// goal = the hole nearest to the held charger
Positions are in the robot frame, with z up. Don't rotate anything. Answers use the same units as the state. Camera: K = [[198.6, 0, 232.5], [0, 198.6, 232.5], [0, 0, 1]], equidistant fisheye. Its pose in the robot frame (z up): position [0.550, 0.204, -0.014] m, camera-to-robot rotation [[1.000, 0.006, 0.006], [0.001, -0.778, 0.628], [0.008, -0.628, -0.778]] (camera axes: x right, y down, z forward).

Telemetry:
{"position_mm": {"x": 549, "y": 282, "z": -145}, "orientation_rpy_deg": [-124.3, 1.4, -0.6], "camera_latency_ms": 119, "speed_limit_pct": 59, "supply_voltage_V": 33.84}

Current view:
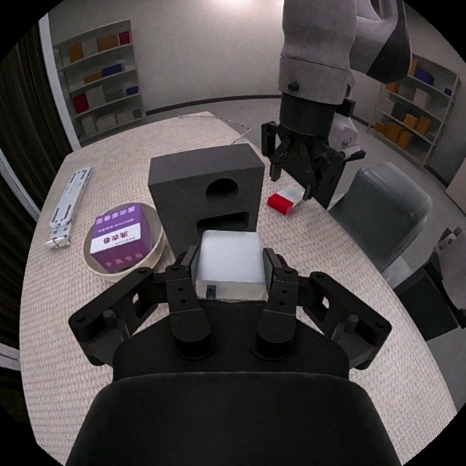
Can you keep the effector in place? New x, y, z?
{"x": 549, "y": 282, "z": -145}
